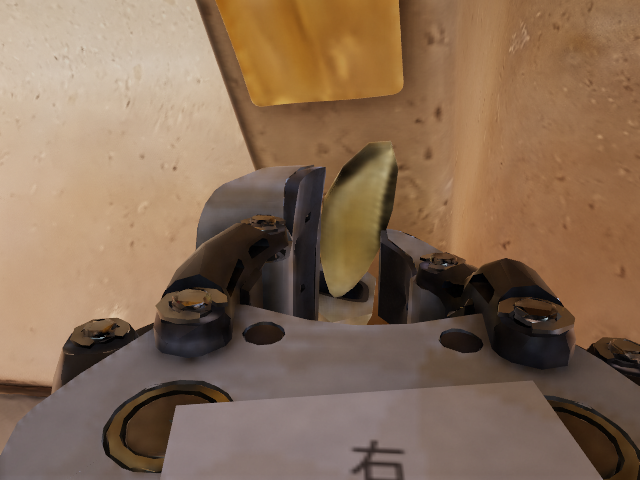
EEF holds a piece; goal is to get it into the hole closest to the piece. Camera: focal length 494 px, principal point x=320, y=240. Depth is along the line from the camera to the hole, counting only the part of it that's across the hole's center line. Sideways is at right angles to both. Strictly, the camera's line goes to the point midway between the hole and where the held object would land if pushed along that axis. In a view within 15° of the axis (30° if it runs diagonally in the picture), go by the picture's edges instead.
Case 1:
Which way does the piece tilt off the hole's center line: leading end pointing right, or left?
Right
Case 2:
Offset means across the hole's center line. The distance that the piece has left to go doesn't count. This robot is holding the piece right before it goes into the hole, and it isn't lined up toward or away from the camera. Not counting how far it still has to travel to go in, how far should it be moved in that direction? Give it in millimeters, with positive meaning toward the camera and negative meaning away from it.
-5.2 mm
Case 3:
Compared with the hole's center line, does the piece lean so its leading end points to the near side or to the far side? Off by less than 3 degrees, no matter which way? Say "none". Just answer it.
Near side
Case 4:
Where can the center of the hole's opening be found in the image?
x=337, y=285
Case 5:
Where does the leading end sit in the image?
x=335, y=296
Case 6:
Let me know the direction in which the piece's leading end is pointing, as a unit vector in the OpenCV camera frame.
[-0.16, 0.71, 0.69]
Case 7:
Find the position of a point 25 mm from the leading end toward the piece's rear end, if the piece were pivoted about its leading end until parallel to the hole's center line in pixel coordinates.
x=355, y=248
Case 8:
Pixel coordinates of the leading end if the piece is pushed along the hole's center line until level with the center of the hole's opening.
x=334, y=298
